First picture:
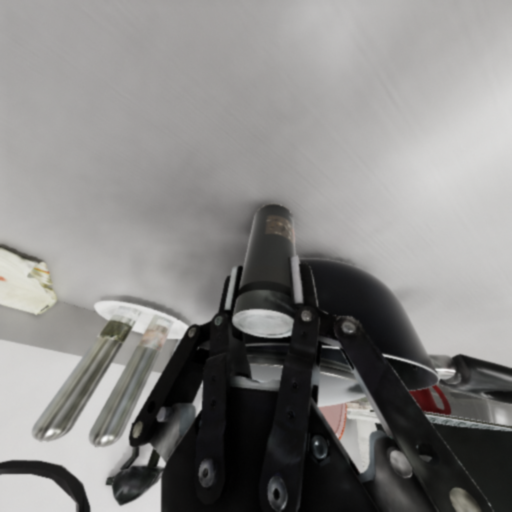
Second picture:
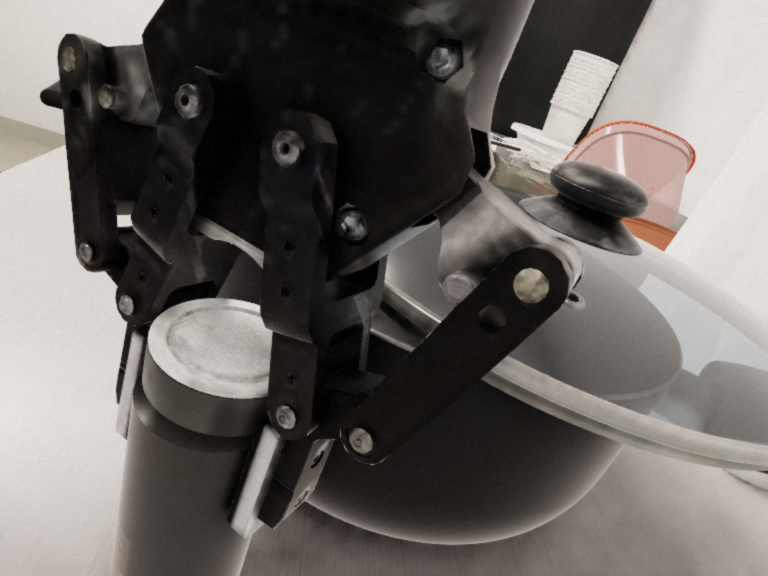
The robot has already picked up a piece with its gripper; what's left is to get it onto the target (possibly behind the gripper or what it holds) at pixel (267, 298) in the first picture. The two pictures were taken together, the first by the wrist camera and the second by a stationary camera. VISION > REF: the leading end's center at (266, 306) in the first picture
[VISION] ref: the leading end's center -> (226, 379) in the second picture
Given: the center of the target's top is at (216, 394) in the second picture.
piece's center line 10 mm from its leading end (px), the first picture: (264, 321)
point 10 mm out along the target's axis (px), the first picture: (265, 312)
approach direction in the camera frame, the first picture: [0.12, -0.73, 0.67]
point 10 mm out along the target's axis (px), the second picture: (222, 366)
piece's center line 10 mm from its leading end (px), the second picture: (233, 349)
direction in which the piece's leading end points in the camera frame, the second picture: [-0.32, 0.84, 0.43]
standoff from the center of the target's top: 5.2 mm
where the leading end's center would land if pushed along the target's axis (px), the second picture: (223, 393)
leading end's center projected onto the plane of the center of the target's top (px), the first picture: (266, 299)

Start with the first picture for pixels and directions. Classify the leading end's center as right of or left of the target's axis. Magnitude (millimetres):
0.1 mm left

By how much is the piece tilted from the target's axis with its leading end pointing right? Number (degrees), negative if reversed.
0

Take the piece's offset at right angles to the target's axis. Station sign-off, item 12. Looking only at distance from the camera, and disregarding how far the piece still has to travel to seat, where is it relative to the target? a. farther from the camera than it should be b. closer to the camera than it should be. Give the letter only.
a

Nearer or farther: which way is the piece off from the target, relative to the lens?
Farther

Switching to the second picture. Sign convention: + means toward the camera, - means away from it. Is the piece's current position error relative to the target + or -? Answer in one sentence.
The error is -.
